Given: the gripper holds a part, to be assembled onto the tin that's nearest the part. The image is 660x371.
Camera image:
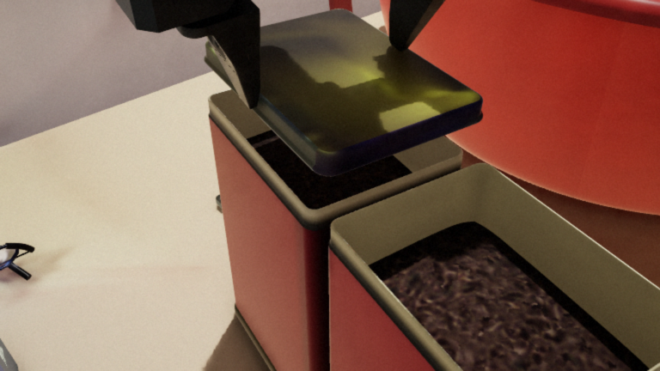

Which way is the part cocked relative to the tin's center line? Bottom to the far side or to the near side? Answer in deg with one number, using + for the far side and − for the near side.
1

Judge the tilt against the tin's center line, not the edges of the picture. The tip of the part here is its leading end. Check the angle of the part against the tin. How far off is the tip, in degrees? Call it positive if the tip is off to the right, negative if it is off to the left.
-2°

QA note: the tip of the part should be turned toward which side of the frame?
Right

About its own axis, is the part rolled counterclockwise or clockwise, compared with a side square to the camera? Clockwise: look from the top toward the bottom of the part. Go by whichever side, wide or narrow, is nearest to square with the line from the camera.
counterclockwise

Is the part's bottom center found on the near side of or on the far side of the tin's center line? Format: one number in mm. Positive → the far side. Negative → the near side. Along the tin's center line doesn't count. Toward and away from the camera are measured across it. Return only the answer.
1.1

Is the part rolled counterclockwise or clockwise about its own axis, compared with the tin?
counterclockwise

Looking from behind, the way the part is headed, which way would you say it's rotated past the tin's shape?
Counterclockwise.
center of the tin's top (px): (327, 122)
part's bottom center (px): (335, 87)
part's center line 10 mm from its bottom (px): (335, 69)
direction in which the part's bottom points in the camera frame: [-0.03, 0.78, 0.62]
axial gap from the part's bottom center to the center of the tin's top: 20.6 mm
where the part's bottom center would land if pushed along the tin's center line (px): (335, 121)
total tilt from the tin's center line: 2°
